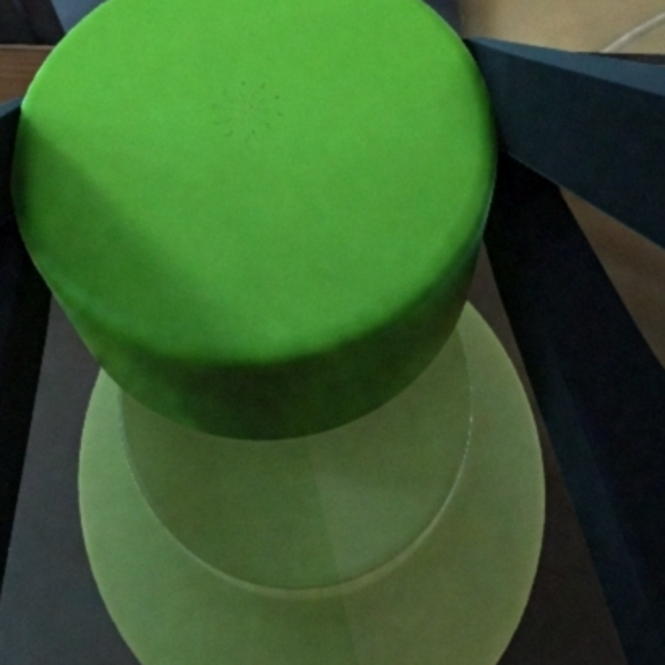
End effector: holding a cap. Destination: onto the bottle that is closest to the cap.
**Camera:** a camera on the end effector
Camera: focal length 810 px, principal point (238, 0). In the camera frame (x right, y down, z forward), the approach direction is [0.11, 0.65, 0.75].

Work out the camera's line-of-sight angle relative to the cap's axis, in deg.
29 deg
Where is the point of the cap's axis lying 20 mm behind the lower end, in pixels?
(248, 122)
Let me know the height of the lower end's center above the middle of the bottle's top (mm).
10 mm
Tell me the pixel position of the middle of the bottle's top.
(289, 371)
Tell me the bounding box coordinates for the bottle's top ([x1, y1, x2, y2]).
[114, 206, 472, 591]
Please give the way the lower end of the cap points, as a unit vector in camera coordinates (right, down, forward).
[0.10, 0.69, 0.72]
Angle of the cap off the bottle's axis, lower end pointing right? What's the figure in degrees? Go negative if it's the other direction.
-1
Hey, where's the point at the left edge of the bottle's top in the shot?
(114, 408)
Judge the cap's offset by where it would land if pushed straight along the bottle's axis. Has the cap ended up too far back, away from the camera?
Yes
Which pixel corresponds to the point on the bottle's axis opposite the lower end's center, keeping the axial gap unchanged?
(283, 341)
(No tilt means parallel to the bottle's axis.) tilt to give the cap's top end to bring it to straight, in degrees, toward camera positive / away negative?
+3°
